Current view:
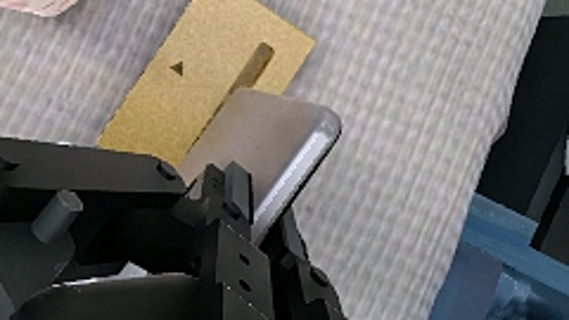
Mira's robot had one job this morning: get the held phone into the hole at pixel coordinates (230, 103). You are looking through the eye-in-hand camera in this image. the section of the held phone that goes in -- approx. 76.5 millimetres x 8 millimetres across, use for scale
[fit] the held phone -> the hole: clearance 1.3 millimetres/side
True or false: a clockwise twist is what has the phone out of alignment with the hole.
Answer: True

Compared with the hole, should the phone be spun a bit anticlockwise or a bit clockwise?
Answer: anticlockwise

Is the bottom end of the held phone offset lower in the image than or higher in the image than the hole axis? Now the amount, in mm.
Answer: Lower, 19.9 mm

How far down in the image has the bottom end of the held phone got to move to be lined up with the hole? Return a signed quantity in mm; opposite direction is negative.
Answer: -19.9

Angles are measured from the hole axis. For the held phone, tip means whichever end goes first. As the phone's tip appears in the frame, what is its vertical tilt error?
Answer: Tip tilted down

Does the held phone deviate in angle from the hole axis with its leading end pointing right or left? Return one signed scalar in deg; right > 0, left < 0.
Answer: -1

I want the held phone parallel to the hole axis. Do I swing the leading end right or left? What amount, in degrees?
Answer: Right, 1°
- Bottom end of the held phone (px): (200, 147)
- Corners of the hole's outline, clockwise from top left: (261, 40), (277, 50), (199, 167), (183, 157)
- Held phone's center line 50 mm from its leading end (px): (209, 162)
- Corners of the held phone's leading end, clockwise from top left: (234, 90), (245, 99), (165, 206), (153, 197)
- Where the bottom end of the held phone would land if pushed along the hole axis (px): (196, 139)
